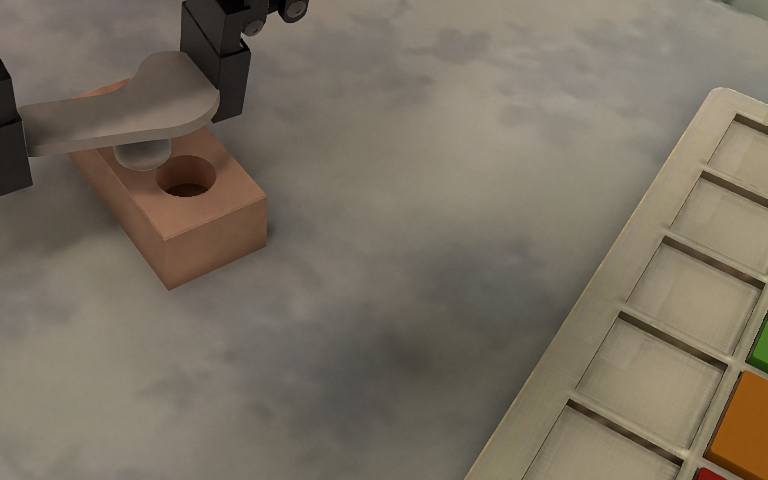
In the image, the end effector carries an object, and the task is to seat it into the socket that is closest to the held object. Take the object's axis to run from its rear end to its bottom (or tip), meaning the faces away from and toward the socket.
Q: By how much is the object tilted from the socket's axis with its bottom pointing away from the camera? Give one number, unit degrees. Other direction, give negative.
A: 0

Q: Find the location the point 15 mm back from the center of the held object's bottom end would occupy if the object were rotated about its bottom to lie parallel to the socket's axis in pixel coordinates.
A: [139, 107]

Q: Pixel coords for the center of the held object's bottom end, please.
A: [144, 158]

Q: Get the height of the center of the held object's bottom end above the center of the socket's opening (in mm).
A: 9 mm

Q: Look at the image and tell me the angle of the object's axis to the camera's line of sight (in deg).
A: 47 degrees

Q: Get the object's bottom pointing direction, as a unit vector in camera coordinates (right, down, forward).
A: [-0.08, 0.68, 0.73]

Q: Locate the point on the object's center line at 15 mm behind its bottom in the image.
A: [137, 106]

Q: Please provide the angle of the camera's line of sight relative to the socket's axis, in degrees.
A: 46 degrees

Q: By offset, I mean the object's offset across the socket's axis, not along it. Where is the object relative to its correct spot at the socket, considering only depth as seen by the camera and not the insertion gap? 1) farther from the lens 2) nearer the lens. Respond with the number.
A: 2

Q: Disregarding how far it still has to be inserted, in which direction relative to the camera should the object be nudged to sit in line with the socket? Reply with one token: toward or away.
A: away

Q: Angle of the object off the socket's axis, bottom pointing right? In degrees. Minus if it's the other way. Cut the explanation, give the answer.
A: 1

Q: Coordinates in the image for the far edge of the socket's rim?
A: [184, 155]

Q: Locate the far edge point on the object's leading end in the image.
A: [143, 142]

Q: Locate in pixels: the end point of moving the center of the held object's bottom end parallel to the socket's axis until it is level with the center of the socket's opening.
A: [146, 187]

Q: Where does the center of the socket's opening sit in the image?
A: [186, 175]
